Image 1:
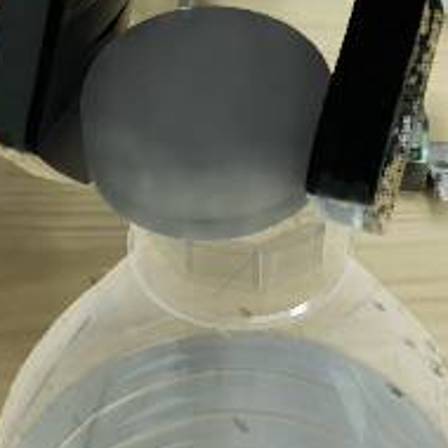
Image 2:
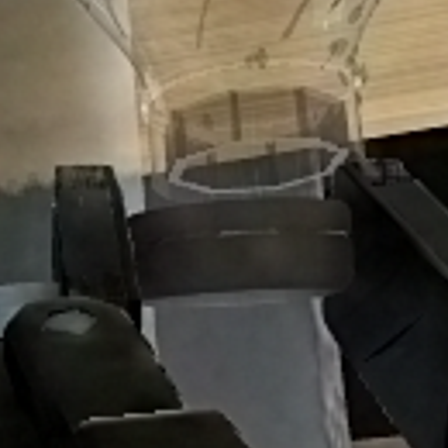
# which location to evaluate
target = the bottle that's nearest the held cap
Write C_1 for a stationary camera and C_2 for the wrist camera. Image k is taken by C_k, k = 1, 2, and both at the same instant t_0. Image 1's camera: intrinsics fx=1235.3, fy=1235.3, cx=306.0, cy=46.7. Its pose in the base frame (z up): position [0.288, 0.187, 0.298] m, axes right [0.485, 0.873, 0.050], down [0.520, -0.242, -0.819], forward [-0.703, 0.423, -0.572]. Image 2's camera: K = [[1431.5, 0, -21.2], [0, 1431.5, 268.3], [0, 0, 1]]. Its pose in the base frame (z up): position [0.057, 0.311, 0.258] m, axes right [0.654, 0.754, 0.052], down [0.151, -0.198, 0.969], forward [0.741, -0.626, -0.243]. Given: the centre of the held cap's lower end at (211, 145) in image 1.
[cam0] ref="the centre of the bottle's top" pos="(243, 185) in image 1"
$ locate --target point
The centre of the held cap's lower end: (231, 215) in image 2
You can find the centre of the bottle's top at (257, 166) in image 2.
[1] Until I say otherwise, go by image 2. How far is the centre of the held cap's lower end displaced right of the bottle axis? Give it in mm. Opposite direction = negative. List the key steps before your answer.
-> Leading end at (231, 215), bottle at (257, 166)
Gap along the axis ≈ 5.4 mm
Pushed straight on, it lands at (226, 170)
Its miss has a component of 30.4 px left
Scale that way ≈ 8.82 px/mm
Offset = 30.4 / 8.82 = 3.4 mm
Final answer: -3.4

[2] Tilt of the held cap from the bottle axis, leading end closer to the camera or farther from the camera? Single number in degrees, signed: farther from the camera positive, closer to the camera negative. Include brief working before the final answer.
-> If it were straight, the held cap would be seen about 75° from end-on
It's seen about 83° from end-on
Its rear end leans 83 - 75 = 8° farther from the camera, so its leading end points closer to the camera
Final answer: -8
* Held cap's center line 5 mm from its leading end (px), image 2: (234, 258)
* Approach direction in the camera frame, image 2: [-0.05, -0.97, 0.24]
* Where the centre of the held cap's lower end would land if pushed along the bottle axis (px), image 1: (211, 183)
